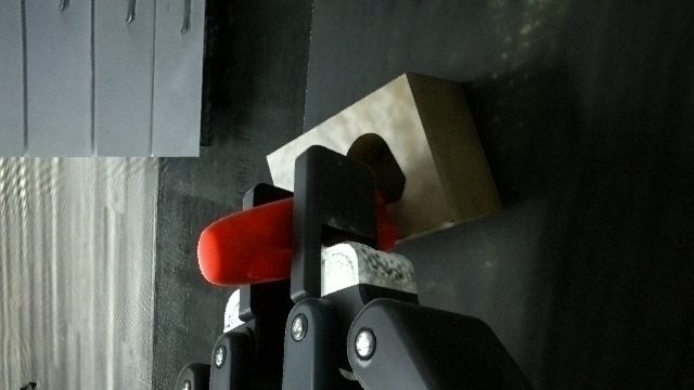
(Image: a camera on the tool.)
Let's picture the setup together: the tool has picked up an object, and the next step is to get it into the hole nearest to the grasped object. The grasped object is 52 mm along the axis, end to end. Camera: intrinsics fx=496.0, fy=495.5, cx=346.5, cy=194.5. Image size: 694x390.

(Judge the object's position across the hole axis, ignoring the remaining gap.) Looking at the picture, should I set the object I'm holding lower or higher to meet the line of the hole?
higher

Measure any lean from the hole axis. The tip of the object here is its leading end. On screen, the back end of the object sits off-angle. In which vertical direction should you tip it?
Up

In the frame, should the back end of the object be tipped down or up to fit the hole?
up

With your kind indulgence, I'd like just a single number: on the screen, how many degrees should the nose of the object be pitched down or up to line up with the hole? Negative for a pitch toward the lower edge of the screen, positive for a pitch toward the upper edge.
-1.6°

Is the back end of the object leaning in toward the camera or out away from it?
away

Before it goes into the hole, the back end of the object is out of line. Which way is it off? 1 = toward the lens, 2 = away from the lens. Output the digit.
2
